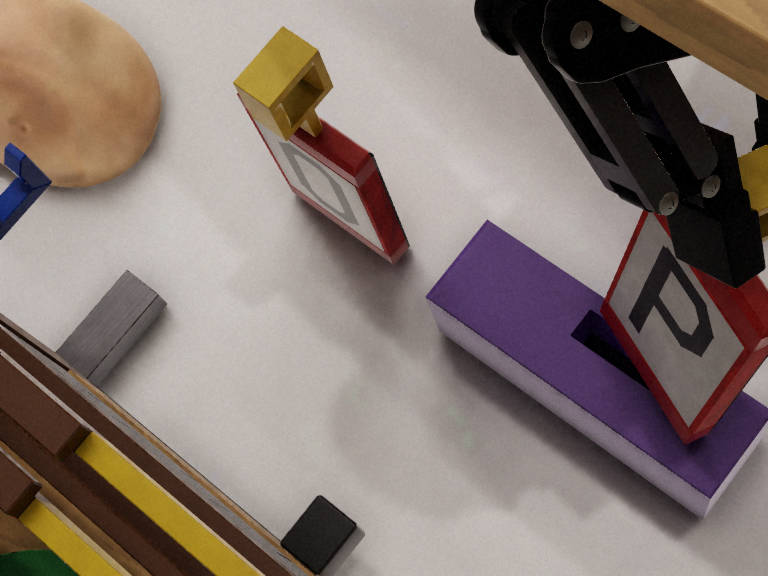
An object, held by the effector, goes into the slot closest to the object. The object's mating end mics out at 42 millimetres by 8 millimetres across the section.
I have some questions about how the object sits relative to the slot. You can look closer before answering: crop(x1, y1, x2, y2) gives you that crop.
crop(388, 150, 768, 530)
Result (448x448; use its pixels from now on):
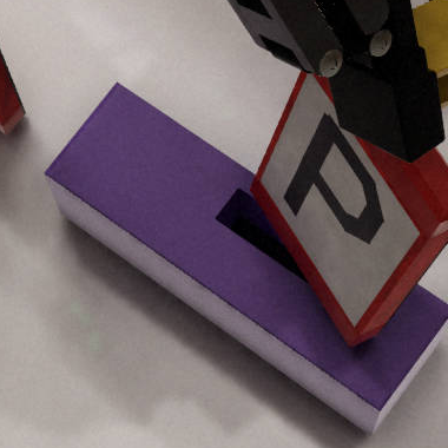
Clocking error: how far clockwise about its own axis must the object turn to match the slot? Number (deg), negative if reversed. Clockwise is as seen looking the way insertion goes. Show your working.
Across its lower end, its midline runs from (263, 183) to (364, 341)
Matched to the slot, that would run from (235, 204) to (392, 318)
So it's rolled about 24° clockwise
=> -24
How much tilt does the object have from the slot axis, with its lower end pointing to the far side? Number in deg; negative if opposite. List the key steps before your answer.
Lower end at (312, 260)
50 mm back along its center line: (370, 160)
If it were straight, that would be at (319, 189)
The difference has a component of 36.2 px to the far side
At about 4.95 px/mm, that's 36.2 / 4.95 = 7.3 mm
Its tail end leans asin(7.3 / 50) = 8° that way, so its lower end points to the near side
=> -8
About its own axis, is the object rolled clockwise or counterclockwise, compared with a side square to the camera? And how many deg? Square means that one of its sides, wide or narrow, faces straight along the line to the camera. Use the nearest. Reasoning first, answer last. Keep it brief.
Across its lower end, its midline runs from (263, 183) to (364, 341)
Square to the camera, that would run from (228, 213) to (398, 309)
So it's rolled about 31° clockwise
=> Clockwise, 31°
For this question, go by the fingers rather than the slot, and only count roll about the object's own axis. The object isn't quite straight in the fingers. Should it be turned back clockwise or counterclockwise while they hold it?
It should be turned back counterclockwise, 8 degrees.
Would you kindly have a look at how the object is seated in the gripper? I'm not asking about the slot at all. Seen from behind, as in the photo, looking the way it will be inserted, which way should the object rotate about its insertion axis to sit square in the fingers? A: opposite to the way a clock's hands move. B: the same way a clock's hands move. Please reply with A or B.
A
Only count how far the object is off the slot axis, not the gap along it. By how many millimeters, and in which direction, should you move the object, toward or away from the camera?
1.6 mm away from the camera
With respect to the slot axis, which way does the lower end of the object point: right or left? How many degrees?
Left, 10°
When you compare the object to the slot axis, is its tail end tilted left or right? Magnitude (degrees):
Right, 10°
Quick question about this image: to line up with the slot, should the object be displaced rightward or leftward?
It should be displaced leftward.
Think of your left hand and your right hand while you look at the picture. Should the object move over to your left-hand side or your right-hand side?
It should move over to the left-hand side.
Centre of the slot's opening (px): (305, 257)
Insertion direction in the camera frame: [0.16, 0.33, 0.93]
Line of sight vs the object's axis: 26°
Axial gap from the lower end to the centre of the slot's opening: 3.4 mm
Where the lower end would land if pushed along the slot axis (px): (312, 264)
